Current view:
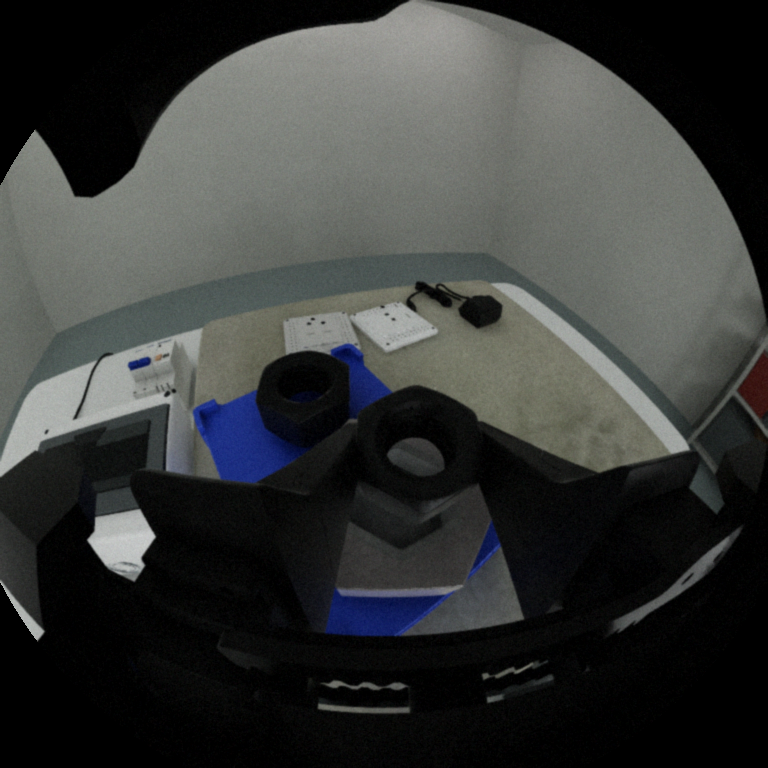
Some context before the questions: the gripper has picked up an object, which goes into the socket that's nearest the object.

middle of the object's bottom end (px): [413, 467]
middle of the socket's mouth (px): [399, 494]
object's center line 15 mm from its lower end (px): [417, 453]
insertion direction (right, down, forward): [-0.07, 0.71, 0.70]
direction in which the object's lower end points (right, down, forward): [0.00, 0.58, 0.81]
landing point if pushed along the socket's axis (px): [407, 488]
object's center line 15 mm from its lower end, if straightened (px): [420, 447]
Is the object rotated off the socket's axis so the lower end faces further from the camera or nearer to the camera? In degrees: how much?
11° further
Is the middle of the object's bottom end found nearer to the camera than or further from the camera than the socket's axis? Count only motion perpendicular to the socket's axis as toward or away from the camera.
further
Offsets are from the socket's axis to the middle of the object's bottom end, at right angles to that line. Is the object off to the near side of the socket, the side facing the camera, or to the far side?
far
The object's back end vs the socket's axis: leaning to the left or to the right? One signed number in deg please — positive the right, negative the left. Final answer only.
-1
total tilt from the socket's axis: 11°
